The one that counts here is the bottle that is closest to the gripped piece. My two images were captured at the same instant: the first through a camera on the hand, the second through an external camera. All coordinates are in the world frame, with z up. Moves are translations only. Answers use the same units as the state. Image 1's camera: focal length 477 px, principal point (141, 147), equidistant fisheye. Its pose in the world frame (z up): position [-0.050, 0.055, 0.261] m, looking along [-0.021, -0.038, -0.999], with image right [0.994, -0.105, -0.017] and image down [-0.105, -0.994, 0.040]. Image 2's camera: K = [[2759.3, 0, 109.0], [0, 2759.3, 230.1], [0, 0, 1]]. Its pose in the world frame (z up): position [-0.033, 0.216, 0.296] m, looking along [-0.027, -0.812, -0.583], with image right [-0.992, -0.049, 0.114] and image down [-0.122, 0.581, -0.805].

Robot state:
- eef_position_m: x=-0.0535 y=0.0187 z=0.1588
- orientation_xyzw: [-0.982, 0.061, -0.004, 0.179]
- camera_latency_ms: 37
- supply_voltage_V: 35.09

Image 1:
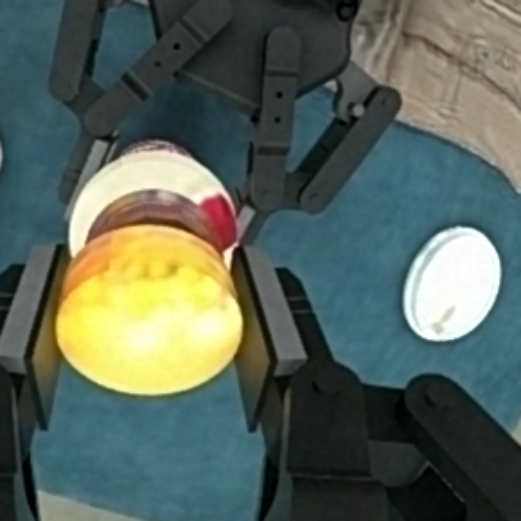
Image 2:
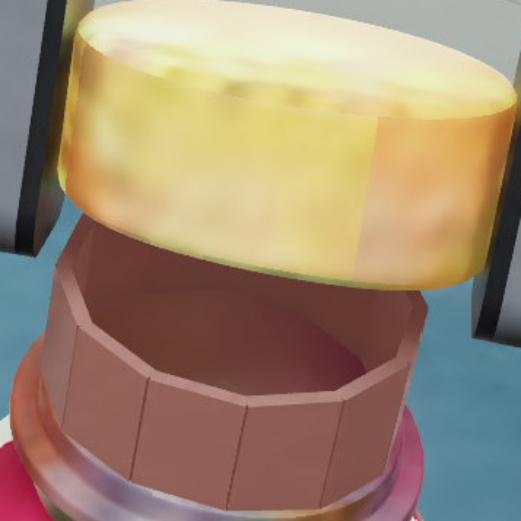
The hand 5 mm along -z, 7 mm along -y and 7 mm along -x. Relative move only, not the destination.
x=-0.0070 y=-0.0070 z=-0.0050
